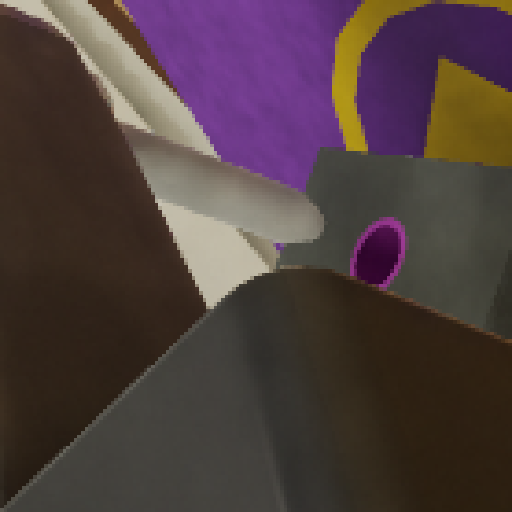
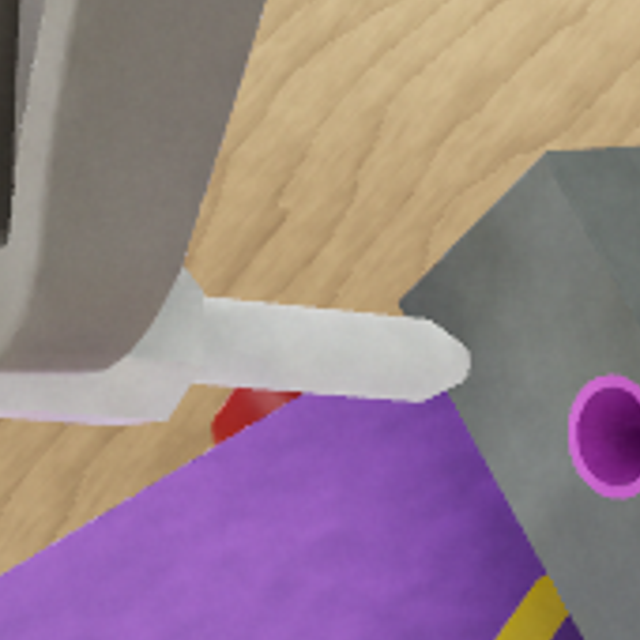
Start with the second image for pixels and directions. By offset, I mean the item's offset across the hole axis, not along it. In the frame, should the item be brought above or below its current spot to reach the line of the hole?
Below

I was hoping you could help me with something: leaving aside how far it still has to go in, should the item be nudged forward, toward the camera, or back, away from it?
forward

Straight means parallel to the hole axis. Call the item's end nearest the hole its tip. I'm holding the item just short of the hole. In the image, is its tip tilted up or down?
Down

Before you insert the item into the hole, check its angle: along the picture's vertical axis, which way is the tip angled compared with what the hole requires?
Down

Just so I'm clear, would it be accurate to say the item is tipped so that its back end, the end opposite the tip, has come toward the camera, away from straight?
Yes
